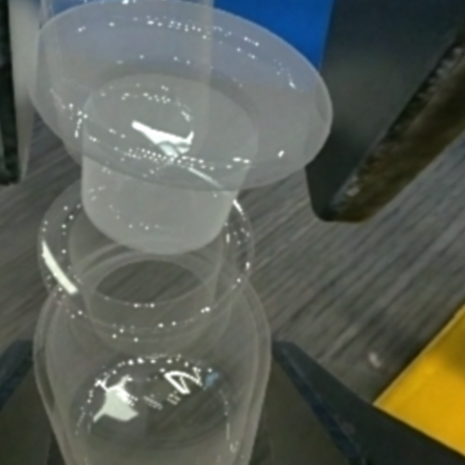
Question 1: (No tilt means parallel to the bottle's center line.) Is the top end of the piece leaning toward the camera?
No
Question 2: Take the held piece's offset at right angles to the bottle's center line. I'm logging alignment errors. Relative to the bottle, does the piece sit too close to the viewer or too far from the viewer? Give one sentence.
It sits too far from the viewer.
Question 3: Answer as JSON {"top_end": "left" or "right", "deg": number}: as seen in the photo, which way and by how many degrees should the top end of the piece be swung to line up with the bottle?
{"top_end": "left", "deg": 11}
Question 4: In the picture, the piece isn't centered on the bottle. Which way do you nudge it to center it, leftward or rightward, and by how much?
Leftward, 1.7 mm
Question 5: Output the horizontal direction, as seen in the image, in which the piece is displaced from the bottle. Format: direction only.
right
